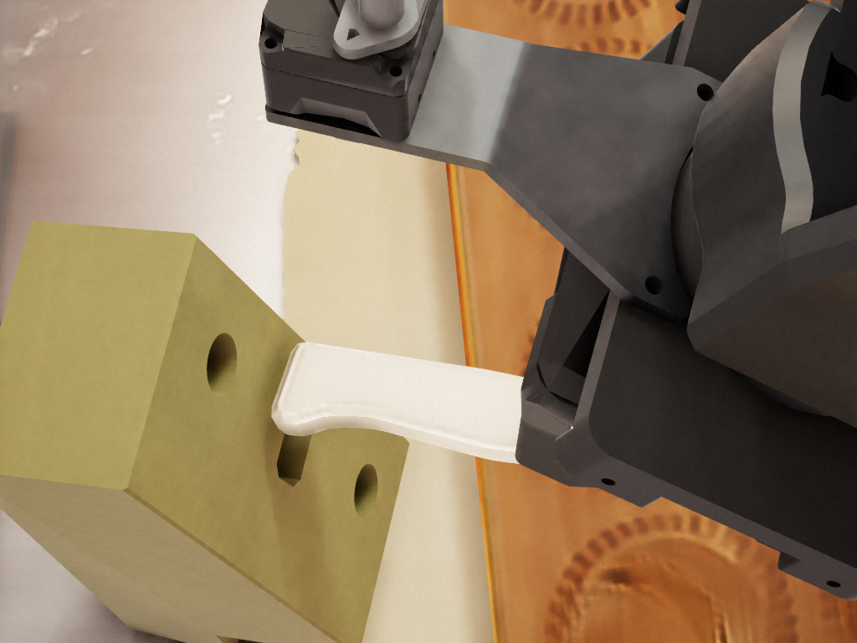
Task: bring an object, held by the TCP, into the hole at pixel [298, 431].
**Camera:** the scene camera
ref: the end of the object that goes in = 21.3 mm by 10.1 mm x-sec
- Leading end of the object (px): (284, 385)
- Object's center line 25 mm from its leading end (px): (392, 404)
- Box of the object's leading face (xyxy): [267, 343, 300, 427]
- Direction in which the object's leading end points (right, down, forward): [-0.95, -0.16, 0.29]
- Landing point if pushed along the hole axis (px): (277, 384)
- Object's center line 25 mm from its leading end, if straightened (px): (388, 396)
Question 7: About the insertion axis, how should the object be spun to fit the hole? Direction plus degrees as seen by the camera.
CCW 10.4°
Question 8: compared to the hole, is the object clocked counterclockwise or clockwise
clockwise
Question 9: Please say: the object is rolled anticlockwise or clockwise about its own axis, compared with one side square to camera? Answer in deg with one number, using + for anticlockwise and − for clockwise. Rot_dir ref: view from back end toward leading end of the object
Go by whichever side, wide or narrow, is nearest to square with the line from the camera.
-27.0
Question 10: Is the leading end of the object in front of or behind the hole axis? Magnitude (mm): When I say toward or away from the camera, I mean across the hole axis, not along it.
13.2 mm in front
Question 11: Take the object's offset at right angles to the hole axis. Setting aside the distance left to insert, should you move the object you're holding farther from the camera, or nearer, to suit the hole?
Farther
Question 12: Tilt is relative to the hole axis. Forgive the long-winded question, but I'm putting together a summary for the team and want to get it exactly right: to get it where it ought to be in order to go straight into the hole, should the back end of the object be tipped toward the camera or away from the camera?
Toward
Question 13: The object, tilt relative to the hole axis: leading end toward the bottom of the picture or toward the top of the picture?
Up
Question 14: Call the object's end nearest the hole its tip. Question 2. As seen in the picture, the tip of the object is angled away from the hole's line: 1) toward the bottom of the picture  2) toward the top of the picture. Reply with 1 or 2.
2
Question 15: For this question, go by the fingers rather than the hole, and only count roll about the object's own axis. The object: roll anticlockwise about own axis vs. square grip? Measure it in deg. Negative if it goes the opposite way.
-1.4
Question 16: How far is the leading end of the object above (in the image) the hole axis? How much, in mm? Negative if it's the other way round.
+9.8
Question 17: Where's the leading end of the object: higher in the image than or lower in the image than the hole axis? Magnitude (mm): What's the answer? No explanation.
9.8 mm higher
